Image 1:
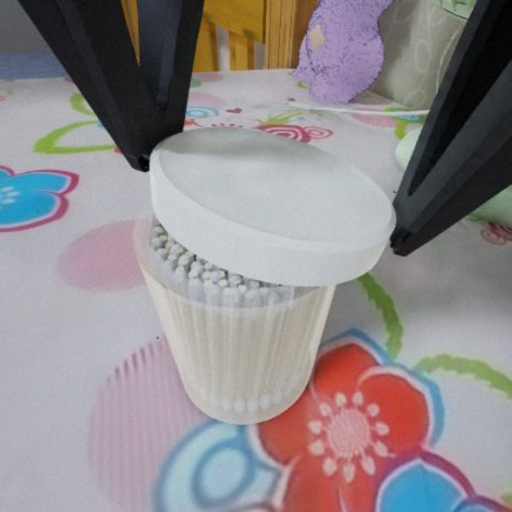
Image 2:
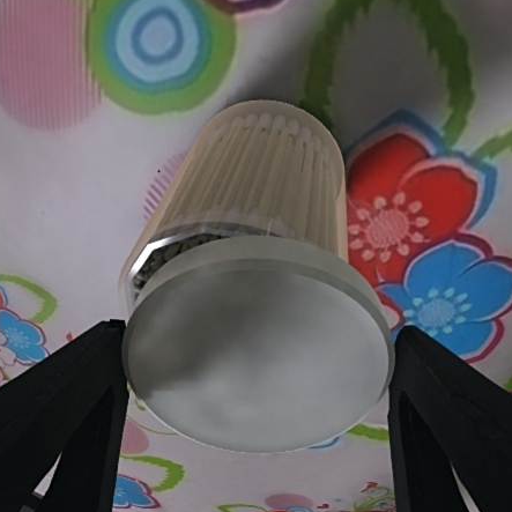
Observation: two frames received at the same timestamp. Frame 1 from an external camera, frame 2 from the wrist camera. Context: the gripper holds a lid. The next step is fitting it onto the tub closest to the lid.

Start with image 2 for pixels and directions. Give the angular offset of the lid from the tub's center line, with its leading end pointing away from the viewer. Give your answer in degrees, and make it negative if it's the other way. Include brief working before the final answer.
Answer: If it were straight, the lid would be seen about 49° from end-on
It's seen about 42° from end-on
Its rear end leans 49 - 42 = 7° toward the viewer, so its leading end points away from the viewer
=> 7
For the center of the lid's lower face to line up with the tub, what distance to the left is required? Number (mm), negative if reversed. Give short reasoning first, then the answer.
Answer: Leading end at (259, 348), tub at (230, 320)
Gap along the axis ≈ 6.9 mm
Pushed straight on, it lands at (263, 325)
Its miss has a component of 33.5 px to the right
Scale that way ≈ 4.49 px/mm
Offset = 33.5 / 4.49 = 7.5 mm
=> 7.5
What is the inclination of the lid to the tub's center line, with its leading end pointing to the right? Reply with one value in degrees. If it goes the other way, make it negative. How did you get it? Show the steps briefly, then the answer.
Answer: Leading end at (259, 348)
10 mm back along its center line: (259, 381)
If it were straight, that would be at (253, 385)
The difference has a component of 4.9 px to the right
At about 5.11 px/mm, that's 4.9 / 5.11 = 1.0 mm
Its rear end leans asin(1.0 / 10) = 6° that way, so its leading end points to the left
=> -6
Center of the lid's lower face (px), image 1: (276, 207)
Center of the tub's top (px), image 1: (247, 222)
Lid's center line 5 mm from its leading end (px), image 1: (281, 188)
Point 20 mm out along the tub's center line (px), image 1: (247, 148)
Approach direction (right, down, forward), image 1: [-0.14, 0.72, 0.68]
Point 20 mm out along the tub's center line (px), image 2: (212, 391)
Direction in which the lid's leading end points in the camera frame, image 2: [0.00, -0.37, 0.93]
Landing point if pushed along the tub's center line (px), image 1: (275, 229)
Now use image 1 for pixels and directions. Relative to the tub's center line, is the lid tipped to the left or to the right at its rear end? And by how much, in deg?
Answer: 8° right
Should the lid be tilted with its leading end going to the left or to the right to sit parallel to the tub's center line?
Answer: Right
